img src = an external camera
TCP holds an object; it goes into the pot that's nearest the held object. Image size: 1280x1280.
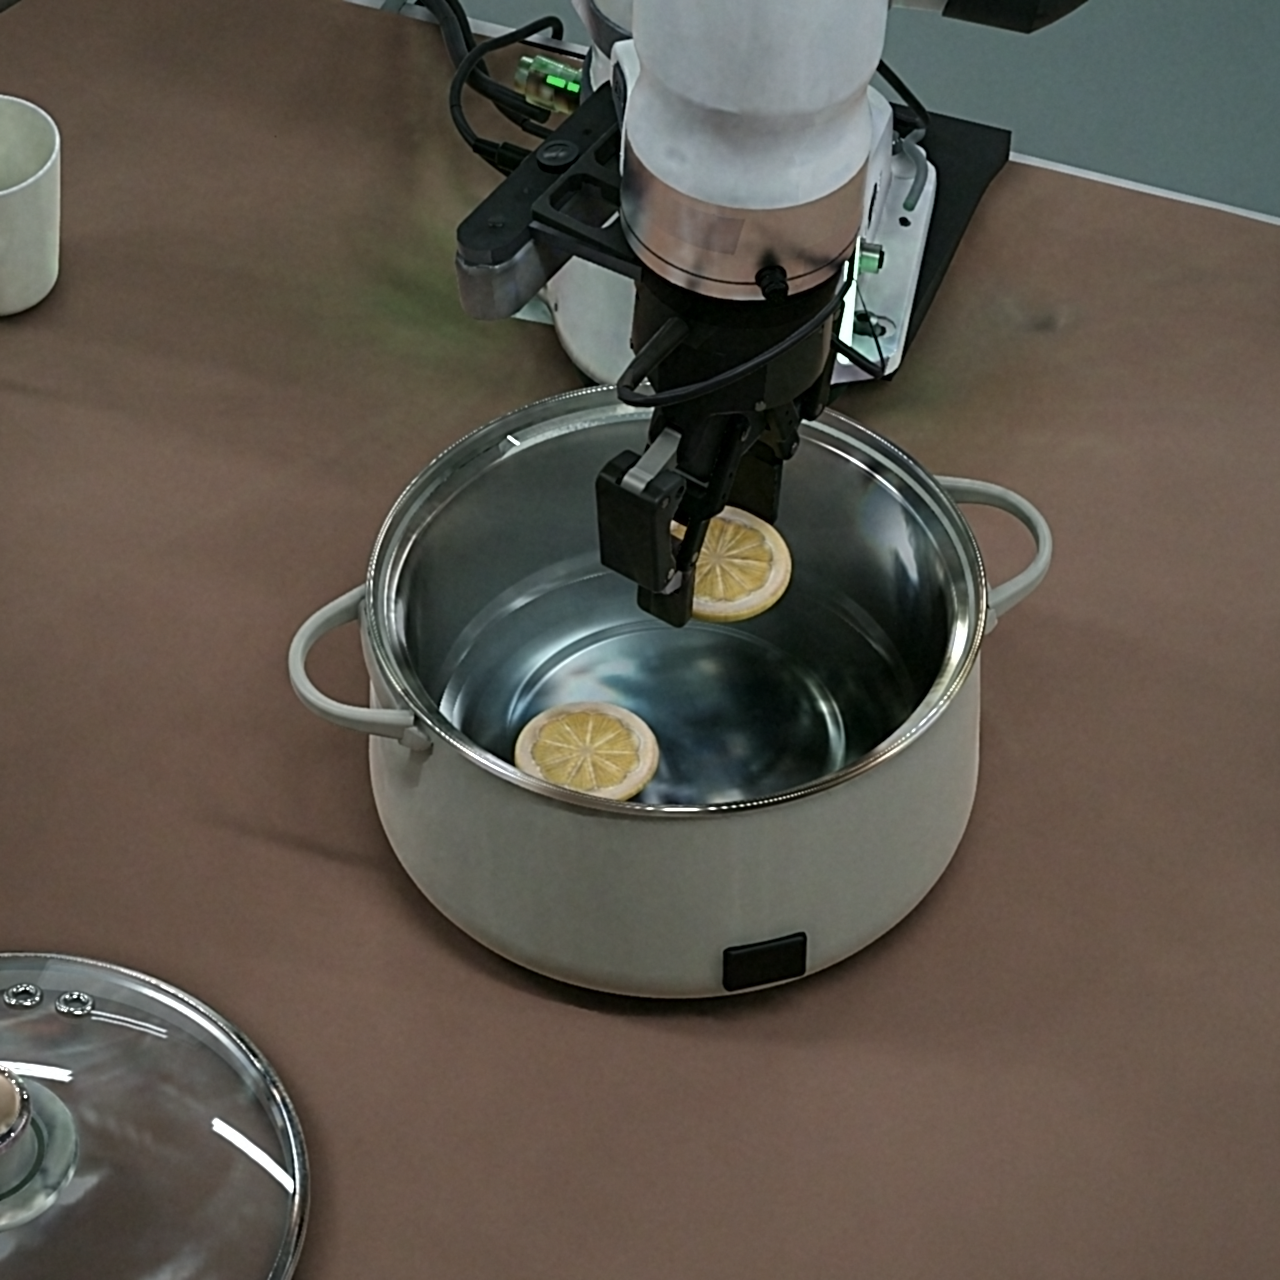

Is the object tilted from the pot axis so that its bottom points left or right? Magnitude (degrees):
3.5° left

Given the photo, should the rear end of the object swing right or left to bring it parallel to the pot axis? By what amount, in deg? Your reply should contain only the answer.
3.5° left

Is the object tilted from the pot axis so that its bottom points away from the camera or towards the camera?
Away

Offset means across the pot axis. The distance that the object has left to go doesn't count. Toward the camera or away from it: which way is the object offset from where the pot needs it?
Away

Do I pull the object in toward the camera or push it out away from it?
Pull it in toward the camera, 18 mm.
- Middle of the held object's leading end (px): [714, 566]
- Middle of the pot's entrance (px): [676, 603]
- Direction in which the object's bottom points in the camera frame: [-0.06, 0.65, 0.75]
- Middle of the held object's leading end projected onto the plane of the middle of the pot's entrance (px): [714, 572]
